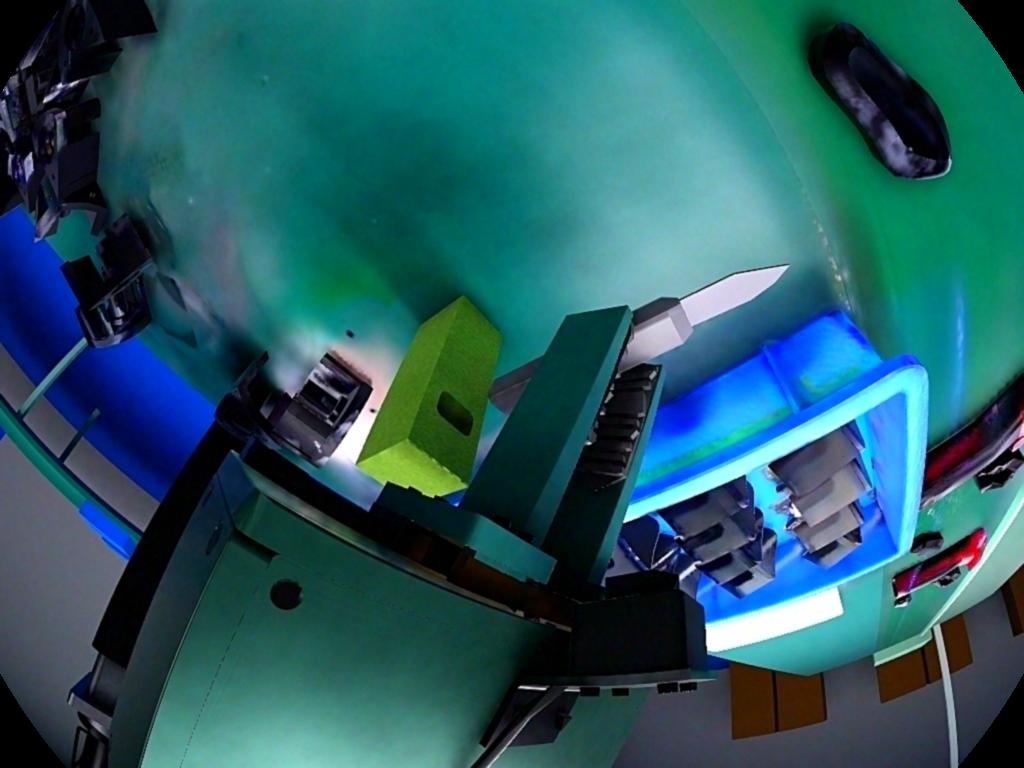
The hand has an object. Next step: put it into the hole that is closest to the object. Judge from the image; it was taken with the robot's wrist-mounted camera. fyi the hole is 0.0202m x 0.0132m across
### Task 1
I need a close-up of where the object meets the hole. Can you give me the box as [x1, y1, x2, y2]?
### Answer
[430, 360, 550, 480]
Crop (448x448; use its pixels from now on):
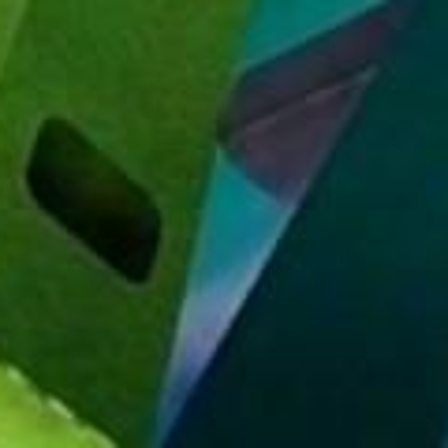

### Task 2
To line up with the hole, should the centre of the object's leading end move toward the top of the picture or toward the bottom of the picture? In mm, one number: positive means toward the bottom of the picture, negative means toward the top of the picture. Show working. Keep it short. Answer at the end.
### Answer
Leading end at (259, 157), hole at (96, 200)
Gap along the axis ≈ 22.0 mm
Pushed straight in, it lands at (109, 230)
Its miss has a component of 32.7 px toward the bottom of the picture
Scale that way ≈ 8.98 px/mm
Offset = 32.7 / 8.98 = 3.6 mm
Answer: -3.6

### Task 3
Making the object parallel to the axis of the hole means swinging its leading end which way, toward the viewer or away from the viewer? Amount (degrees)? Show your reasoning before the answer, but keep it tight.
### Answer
If it were straight, the object would be seen about 58° from end-on
It's seen about 61° from end-on
Its back end leans 61 - 58 = 3° away from the viewer, so its leading end points toward the viewer
Answer: away, 3 deg

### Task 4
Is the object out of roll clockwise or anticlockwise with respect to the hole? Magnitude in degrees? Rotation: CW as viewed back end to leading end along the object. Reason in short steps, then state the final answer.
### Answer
Across its leading end, its midline runs from (259, 123) to (260, 193)
Matched to the hole, that would run from (264, 127) to (255, 189)
So it's rolled about 10° anticlockwise
Answer: anticlockwise, 10 deg
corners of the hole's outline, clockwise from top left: (48, 103), (167, 210), (146, 296), (18, 188)
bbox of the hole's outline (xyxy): [18, 103, 167, 296]
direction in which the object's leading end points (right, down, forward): [-0.81, 0.39, 0.44]
